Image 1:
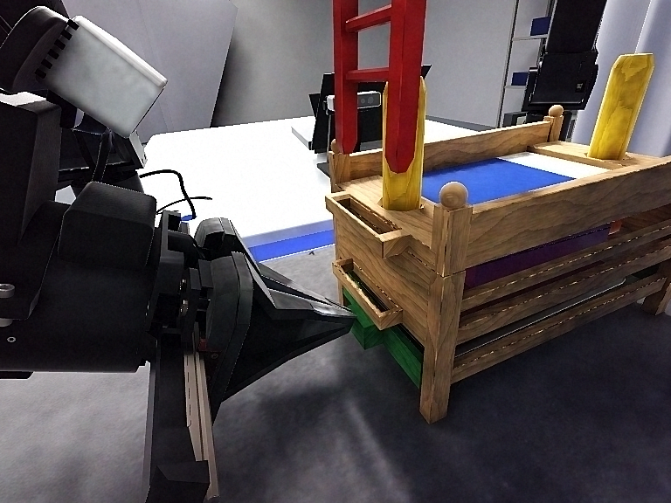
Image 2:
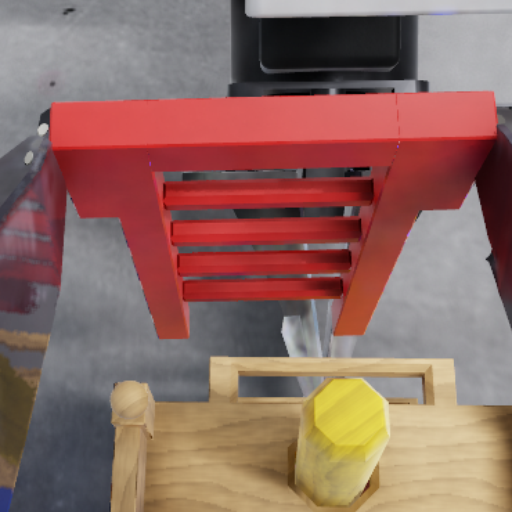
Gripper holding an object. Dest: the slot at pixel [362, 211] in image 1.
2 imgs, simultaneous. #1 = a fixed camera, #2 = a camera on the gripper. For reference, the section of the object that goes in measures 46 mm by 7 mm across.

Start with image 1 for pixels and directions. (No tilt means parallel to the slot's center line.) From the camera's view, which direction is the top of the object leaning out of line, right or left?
Right

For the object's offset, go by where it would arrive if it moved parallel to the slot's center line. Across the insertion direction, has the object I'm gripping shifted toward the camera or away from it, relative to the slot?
It has shifted toward the camera.

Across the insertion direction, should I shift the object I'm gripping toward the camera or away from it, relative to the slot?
I should shift it away from the camera.

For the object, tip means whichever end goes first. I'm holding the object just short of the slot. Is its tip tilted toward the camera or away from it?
Toward the camera.

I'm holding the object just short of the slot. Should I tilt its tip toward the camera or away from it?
Away from the camera.

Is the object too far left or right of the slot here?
right

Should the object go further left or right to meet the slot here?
left
